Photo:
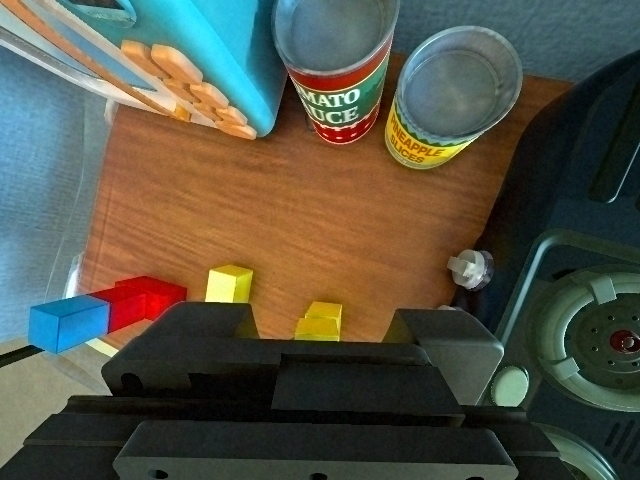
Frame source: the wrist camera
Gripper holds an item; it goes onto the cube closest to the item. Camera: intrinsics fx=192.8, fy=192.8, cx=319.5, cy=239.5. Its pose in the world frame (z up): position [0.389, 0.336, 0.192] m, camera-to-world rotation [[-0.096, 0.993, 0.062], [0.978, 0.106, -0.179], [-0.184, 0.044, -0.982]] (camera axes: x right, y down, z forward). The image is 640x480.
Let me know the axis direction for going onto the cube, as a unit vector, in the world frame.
[0.00, 0.00, -1.00]
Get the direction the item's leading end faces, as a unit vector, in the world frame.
[0.10, -0.19, -0.98]
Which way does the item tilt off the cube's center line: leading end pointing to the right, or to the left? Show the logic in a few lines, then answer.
Leading end at [316, 336]
10 mm back along its center line: [316, 342]
If it were straight, that would be at [313, 343]
The difference has a component of 2.1 px to the right
At about 1.33 px/mm, that's 2.1 / 1.33 = 1.6 mm
Its back end leans asin(1.6 / 10) = 9° that way, so its leading end points to the left
Answer: Left
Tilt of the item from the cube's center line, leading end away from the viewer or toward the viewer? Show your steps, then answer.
If it were straight, the item would be seen about 31° from end-on
It's seen about 24° from end-on
Its back end leans 31 - 24 = 7° toward the viewer, so its leading end points away from the viewer
Answer: Away
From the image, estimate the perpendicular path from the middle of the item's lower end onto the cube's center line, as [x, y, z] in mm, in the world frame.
[-0.6, 2.5, 0.0]
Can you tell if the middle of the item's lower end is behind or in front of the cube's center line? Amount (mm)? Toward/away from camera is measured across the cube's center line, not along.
Behind, 1.2 mm
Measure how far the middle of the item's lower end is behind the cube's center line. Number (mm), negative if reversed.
1.2
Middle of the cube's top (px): [321, 332]
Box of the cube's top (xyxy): [303, 313, 339, 352]
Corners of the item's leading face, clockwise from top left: [298, 317], [336, 319], [334, 354], [296, 353]
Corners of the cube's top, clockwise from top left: [304, 313], [339, 317], [337, 352], [303, 346]
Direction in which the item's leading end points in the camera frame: [-0.01, 0.04, 1.00]
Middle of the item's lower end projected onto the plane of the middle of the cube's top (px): [318, 332]
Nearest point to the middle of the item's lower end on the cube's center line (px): [319, 336]
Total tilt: 12°
